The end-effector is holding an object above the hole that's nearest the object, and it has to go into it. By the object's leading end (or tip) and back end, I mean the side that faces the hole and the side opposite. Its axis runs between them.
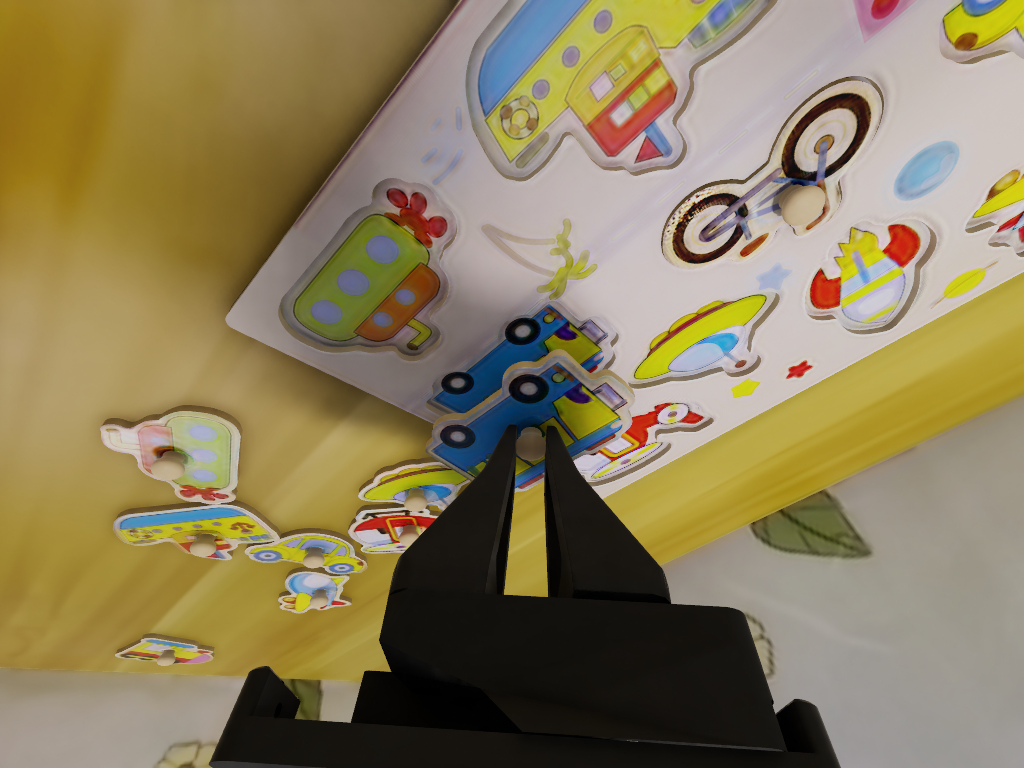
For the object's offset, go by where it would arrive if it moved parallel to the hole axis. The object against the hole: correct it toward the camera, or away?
toward the camera
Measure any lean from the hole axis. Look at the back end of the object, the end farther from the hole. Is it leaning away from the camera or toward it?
Toward it
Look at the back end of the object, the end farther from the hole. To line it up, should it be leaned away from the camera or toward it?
Away
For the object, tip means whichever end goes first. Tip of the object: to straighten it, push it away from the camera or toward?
Toward
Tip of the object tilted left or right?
Right
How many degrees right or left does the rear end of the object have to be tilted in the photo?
9° right.
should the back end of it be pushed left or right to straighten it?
right
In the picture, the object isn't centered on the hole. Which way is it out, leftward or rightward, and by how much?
Leftward, 2 mm
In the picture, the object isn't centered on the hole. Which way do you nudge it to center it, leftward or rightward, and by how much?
Rightward, 2 mm
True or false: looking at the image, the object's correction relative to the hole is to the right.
True
